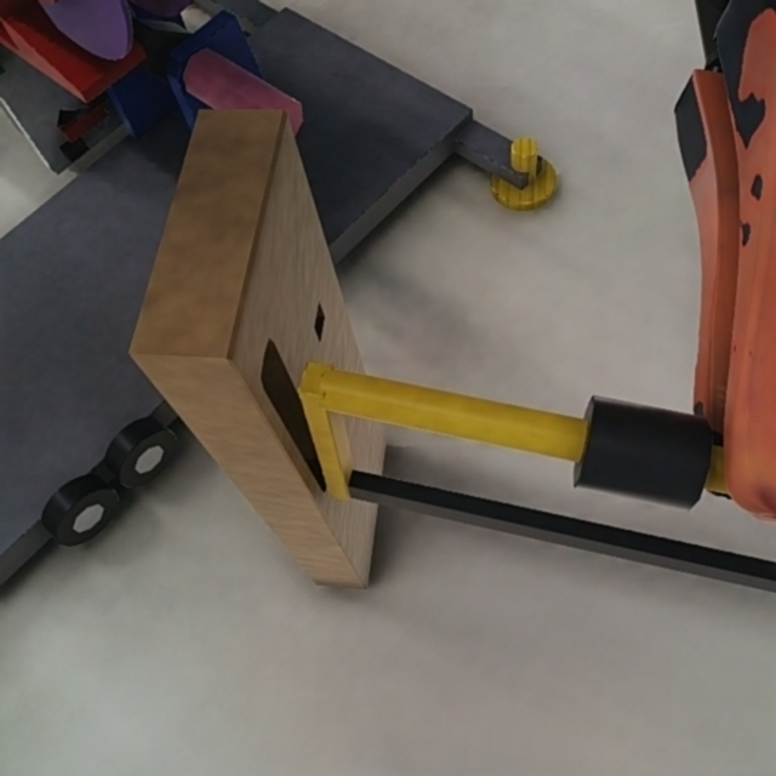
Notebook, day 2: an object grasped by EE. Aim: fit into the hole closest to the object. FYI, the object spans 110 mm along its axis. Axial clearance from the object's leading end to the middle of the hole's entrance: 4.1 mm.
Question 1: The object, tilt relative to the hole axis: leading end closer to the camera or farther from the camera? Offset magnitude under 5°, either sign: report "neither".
neither
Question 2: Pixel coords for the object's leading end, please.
[320, 440]
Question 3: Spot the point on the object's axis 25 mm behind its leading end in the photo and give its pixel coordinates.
[447, 467]
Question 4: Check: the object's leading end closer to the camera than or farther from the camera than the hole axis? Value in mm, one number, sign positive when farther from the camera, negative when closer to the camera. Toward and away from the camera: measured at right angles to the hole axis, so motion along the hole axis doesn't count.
-0.2
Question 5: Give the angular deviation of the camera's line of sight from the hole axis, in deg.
75
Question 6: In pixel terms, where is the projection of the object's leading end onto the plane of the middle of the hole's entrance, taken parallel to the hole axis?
[299, 438]
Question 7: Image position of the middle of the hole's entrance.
[300, 427]
